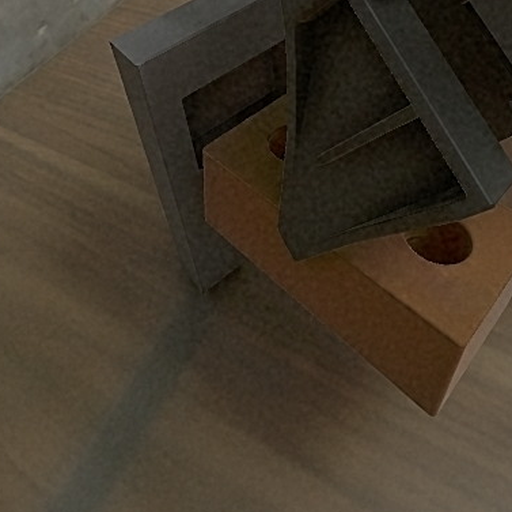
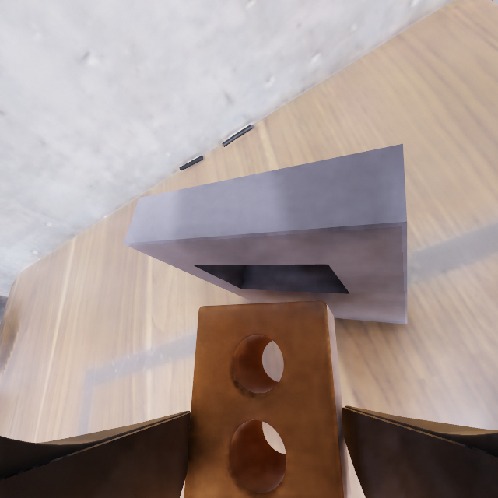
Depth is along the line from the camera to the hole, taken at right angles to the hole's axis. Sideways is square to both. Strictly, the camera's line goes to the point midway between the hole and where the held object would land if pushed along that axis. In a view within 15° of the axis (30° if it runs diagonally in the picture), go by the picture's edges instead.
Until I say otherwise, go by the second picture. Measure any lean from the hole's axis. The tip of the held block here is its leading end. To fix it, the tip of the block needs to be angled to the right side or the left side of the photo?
It needs to be angled to the right side.
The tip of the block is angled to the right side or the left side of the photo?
It is angled to the left side.
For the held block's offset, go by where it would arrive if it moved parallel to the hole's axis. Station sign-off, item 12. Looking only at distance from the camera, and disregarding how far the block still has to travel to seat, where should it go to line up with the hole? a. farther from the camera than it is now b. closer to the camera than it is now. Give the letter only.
b
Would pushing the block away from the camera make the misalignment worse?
Yes
